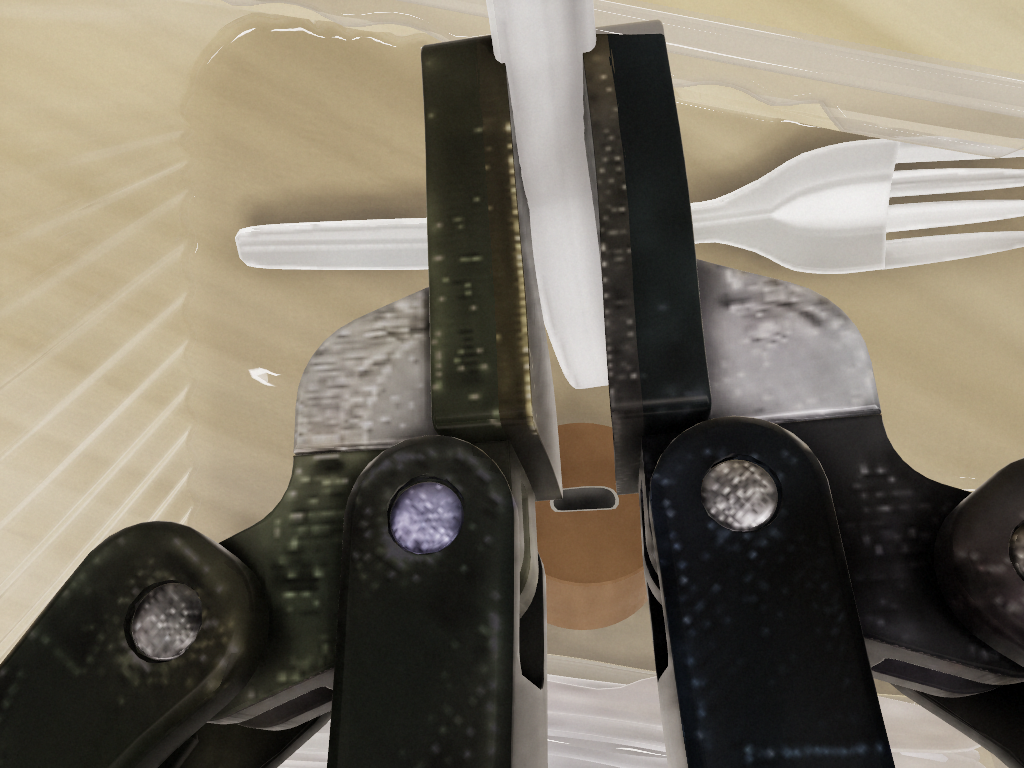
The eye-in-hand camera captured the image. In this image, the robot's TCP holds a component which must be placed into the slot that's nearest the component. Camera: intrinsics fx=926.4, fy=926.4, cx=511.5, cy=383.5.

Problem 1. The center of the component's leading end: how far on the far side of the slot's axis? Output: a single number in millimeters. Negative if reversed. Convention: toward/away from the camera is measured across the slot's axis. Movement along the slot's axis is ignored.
1

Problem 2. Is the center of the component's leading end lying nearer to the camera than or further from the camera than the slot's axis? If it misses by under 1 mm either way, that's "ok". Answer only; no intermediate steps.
ok

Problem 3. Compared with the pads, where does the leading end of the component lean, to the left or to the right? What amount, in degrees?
Right, 3 degrees

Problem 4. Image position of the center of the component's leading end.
(597, 383)

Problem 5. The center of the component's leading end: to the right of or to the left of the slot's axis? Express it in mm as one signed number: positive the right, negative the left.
0

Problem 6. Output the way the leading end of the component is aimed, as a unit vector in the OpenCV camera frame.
[0.17, 0.42, 0.89]

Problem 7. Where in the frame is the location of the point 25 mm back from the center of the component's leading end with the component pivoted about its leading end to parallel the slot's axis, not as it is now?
(607, 274)

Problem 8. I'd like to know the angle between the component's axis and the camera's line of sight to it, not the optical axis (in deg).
25 degrees

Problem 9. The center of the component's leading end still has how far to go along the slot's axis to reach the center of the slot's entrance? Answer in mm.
36 mm

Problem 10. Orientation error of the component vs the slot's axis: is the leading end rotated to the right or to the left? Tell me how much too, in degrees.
Right, 7 degrees

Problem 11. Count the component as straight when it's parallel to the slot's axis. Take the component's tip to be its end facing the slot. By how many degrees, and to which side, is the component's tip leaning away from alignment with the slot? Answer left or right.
7 degrees, right

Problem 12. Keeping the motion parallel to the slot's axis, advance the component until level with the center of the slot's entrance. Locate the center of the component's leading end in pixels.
(586, 496)

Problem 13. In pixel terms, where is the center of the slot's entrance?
(584, 498)

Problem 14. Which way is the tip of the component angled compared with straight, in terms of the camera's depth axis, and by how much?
Away from the camera, 11°

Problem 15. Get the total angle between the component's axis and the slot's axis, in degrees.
14 degrees
